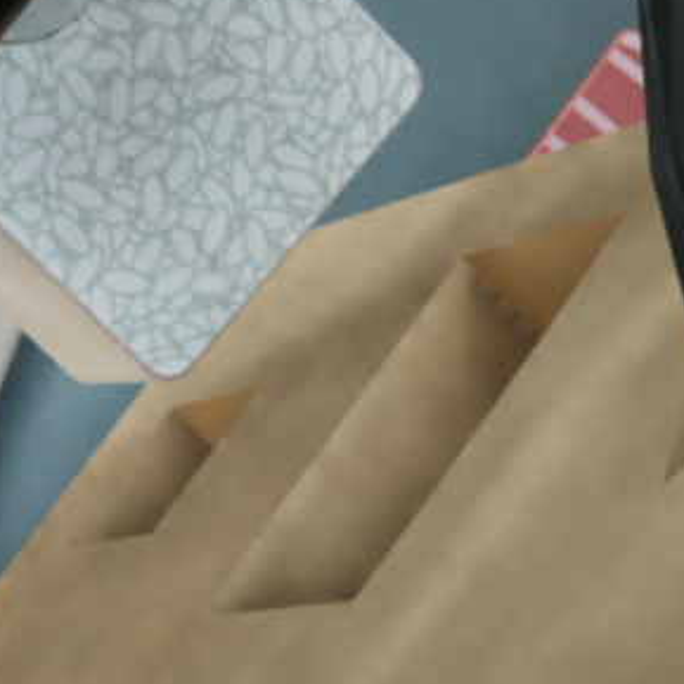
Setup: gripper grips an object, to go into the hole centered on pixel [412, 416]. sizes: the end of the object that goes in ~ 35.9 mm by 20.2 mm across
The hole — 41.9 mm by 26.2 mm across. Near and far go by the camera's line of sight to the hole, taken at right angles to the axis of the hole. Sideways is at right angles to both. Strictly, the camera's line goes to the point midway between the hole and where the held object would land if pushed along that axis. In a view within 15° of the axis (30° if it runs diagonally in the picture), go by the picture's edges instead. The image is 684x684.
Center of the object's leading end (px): (261, 243)
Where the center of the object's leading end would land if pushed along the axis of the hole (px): (380, 360)
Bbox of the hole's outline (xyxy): [199, 208, 633, 617]
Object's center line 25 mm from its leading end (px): (56, 40)
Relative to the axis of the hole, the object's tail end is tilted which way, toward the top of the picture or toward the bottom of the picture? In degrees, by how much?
0.0°
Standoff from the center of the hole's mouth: 15 mm
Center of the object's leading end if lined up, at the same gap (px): (287, 292)
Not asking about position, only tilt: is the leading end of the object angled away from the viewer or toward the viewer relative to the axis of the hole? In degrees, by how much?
Toward, 0.9°
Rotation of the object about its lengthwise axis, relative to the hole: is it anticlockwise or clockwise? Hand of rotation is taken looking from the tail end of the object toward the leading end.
Clockwise
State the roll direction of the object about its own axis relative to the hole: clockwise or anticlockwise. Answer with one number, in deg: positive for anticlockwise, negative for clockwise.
-8.9
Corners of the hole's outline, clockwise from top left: (460, 257), (633, 208), (357, 599), (199, 617)
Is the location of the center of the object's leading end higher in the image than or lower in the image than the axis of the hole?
Higher
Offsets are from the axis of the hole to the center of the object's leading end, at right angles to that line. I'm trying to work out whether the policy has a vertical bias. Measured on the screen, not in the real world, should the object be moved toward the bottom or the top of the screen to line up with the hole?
Bottom
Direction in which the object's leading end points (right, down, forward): [0.70, 0.66, 0.28]
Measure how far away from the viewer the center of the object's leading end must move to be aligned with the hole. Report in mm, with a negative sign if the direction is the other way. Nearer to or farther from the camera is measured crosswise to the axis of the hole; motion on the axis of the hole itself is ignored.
-17
